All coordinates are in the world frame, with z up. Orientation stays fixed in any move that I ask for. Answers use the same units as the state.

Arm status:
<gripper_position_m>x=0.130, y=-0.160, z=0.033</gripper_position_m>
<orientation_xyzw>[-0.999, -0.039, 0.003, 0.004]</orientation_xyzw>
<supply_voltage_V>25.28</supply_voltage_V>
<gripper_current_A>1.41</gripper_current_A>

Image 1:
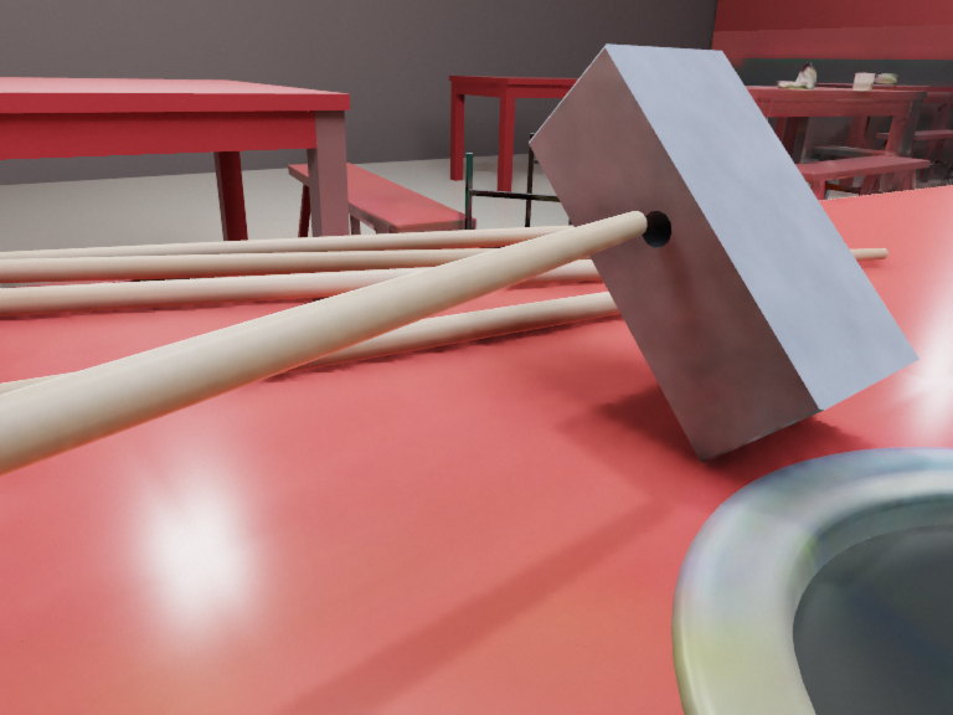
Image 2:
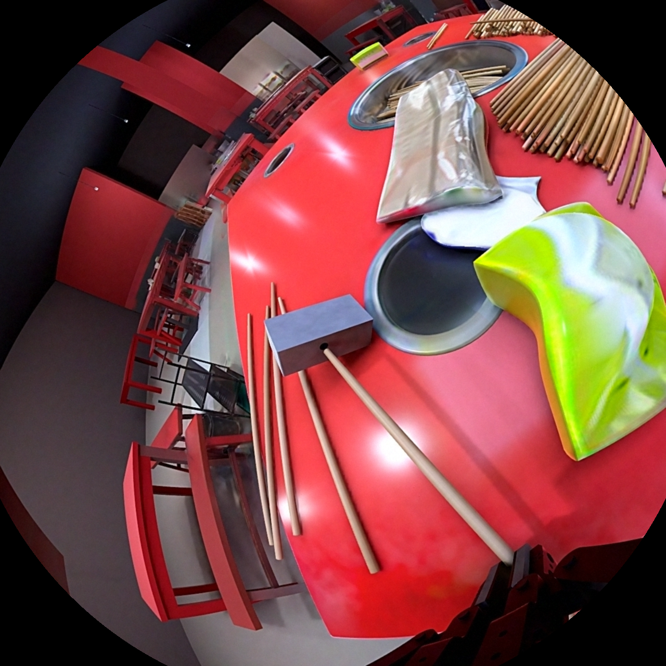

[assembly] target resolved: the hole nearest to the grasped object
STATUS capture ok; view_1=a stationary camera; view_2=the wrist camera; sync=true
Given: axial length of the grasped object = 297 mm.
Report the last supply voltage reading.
25.28 V
